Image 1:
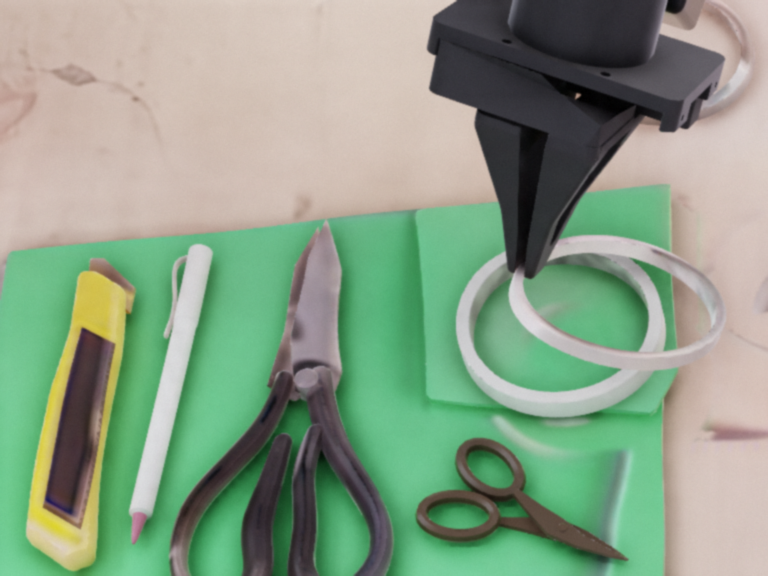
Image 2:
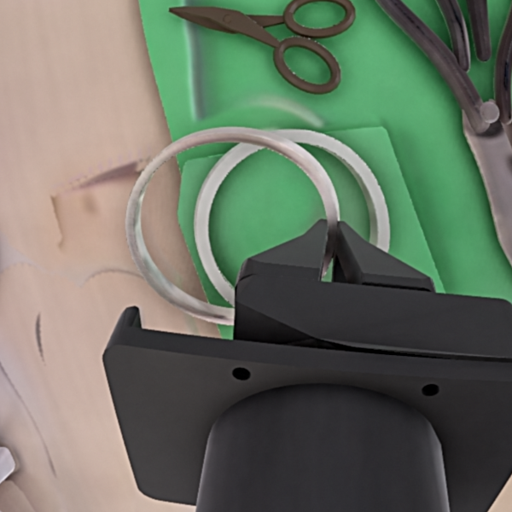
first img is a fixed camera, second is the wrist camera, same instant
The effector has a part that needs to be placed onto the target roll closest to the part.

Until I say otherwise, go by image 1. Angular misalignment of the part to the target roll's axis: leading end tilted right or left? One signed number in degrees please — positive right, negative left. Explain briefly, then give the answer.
Leading end at (615, 309)
10 mm back along its center line: (620, 289)
If it were straight, that would be at (613, 293)
The difference has a component of 6.6 px right
At about 2.53 px/mm, that's 6.6 / 2.53 = 2.6 mm
Its back end leans asin(2.6 / 10) = 15° that way, so its leading end points left
Answer: -15
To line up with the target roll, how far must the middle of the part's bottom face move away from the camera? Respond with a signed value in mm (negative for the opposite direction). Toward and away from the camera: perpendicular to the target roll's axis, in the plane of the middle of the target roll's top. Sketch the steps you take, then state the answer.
Leading end at (615, 309), target roll at (557, 317)
Gap along the axis ≈ 18.3 mm
Pushed straight on, it lands at (616, 337)
Its miss has a component of 24.7 px toward the camera
Scale that way ≈ 1.9 px/mm
Offset = 24.7 / 1.9 = 13.0 mm
Answer: +13.0
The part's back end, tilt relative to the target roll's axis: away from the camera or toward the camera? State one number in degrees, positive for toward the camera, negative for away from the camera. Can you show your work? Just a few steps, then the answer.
Leading end at (615, 309)
10 mm back along its center line: (620, 289)
If it were straight, that would be at (613, 293)
The difference has a component of 4.5 px away from the camera
At about 1.93 px/mm, that's 4.5 / 1.93 = 2.3 mm
Its back end leans asin(2.3 / 10) = 13° that way, so its leading end points toward the camera
Answer: -13
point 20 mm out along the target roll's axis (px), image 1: (554, 286)
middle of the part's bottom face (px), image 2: (231, 224)
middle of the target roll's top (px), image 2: (295, 230)
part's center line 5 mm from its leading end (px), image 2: (229, 229)
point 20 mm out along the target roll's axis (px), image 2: (298, 234)
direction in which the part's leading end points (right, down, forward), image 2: [-0.02, -0.42, 0.91]
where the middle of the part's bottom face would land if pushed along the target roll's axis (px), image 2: (233, 221)
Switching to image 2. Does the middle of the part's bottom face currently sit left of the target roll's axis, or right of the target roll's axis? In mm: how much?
26.6 mm left
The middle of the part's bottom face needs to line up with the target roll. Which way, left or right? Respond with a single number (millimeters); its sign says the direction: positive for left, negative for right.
-26.6
